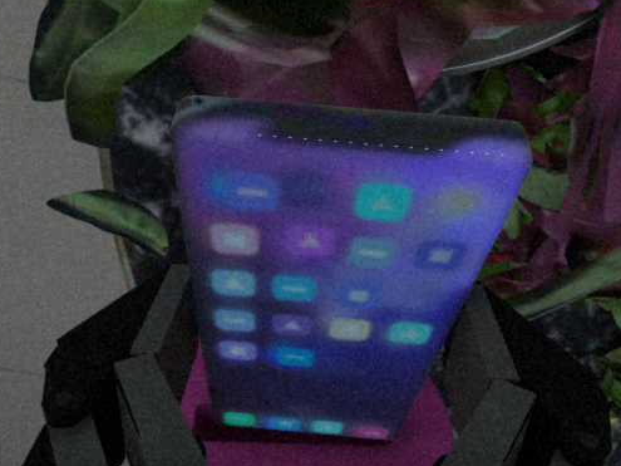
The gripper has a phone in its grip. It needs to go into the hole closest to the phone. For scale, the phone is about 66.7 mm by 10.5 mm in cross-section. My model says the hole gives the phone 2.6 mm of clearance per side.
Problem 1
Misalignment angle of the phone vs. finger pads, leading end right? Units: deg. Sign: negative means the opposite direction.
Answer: -2.3
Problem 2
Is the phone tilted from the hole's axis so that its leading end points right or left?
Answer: Left
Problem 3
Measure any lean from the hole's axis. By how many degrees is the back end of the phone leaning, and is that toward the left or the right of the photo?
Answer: 3.1°, toward the right.
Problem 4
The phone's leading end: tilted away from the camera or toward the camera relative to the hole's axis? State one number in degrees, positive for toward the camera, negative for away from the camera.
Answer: -11.4
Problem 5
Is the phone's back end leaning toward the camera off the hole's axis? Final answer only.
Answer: Yes
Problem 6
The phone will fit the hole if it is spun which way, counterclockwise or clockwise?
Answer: counterclockwise
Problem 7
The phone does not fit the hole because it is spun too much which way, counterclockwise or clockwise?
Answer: clockwise
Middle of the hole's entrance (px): [291, 424]
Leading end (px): [304, 420]
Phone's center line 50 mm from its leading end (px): [315, 353]
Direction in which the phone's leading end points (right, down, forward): [-0.03, 0.62, 0.79]
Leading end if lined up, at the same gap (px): [291, 420]
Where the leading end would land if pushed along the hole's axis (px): [304, 424]
